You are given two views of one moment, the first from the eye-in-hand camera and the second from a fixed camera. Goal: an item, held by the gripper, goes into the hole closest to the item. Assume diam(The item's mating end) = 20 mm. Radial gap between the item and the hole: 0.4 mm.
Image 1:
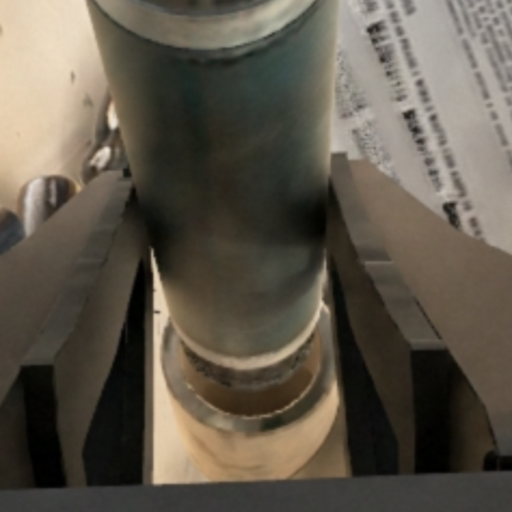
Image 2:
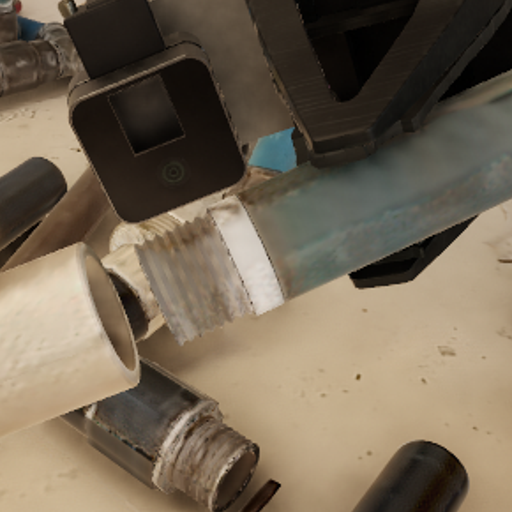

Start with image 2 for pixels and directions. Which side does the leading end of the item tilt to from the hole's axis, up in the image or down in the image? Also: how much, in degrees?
3° down
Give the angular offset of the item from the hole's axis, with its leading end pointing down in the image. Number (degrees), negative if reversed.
+3
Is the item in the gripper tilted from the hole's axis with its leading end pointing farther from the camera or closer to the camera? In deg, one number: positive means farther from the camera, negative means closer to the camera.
-4
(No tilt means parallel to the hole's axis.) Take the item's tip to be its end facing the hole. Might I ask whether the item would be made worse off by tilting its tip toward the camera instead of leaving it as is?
Yes
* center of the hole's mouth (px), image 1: (249, 348)
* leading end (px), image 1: (247, 325)
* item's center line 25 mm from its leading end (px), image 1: (241, 267)
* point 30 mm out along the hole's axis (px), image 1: (239, 263)
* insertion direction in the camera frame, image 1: [0.11, 0.52, 0.85]
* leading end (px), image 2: (156, 295)
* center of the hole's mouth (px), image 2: (111, 313)
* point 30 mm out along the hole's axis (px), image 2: (269, 252)
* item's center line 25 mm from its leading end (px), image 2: (284, 237)
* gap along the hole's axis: 9 mm
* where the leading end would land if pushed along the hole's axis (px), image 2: (111, 313)
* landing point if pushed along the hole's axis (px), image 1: (249, 347)
